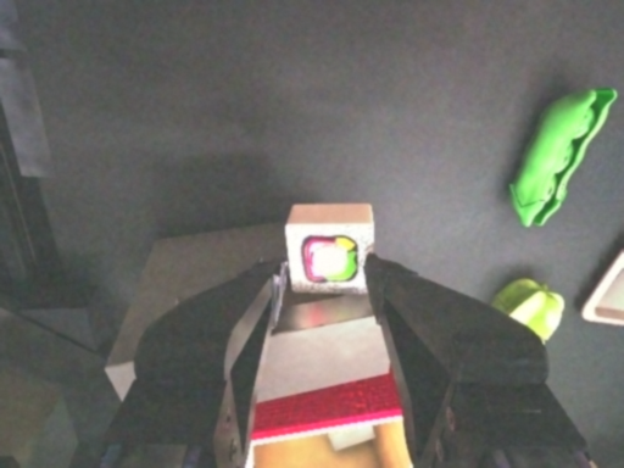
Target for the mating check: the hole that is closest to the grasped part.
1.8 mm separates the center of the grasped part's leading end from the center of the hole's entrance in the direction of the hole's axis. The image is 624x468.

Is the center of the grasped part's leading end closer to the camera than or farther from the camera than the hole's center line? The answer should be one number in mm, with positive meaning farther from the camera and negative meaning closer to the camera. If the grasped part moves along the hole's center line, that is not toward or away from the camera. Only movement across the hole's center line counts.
+1.6
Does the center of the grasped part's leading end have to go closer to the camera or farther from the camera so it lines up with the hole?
Closer
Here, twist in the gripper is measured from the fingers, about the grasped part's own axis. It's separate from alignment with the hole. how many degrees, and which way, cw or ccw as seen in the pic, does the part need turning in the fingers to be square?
6° ccw
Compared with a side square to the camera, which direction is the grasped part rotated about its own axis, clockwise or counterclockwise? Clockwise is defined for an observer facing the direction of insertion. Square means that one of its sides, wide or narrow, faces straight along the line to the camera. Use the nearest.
Clockwise
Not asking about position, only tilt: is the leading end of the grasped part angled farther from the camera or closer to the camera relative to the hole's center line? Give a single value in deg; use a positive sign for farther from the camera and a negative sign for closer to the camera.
-1
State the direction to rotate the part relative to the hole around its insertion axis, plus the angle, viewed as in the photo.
counterclockwise, 17°
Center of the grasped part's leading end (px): [332, 280]
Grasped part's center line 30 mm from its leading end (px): [331, 226]
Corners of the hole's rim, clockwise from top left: [268, 278], [341, 266], [355, 294], [273, 309]
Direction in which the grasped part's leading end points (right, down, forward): [0.05, 0.87, 0.49]
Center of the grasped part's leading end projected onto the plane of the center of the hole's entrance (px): [332, 282]
